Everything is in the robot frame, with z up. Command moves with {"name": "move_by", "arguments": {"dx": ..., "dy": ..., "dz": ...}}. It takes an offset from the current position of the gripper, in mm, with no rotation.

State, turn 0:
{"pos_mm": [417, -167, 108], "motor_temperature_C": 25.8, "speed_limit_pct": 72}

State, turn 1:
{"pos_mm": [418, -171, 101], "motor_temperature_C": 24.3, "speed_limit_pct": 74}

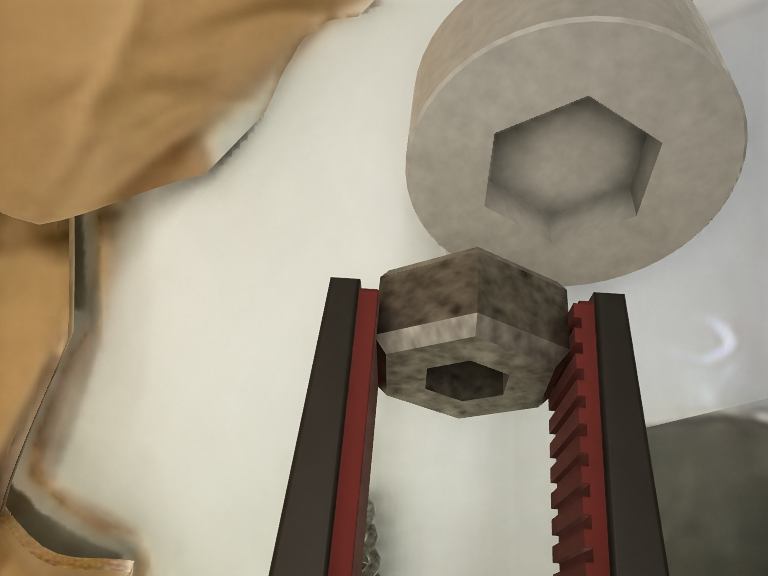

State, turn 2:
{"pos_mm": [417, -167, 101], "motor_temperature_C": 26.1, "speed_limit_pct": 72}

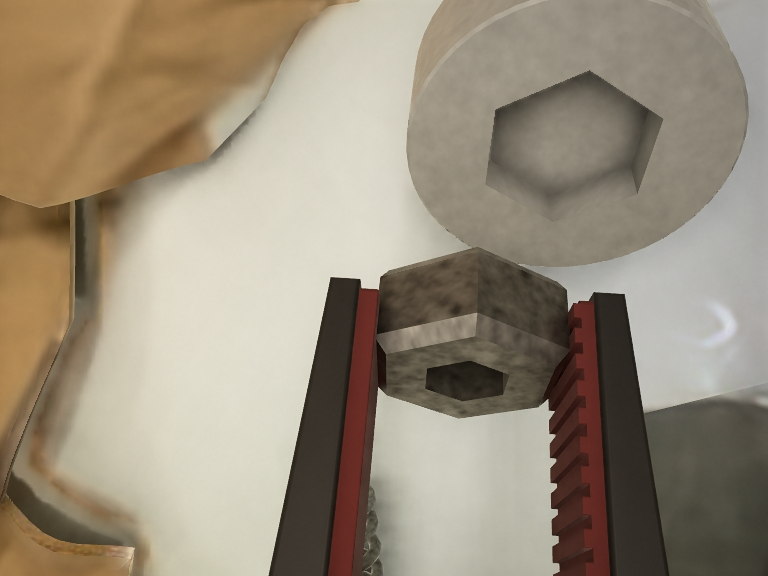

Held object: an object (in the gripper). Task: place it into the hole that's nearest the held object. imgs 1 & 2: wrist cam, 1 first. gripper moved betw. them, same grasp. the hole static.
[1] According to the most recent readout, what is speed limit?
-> 72%
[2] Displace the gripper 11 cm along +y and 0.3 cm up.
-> {"name": "move_by", "arguments": {"dx": 0, "dy": 110, "dz": 3}}
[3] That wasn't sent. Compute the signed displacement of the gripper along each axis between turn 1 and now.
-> [-1, 4, 0]
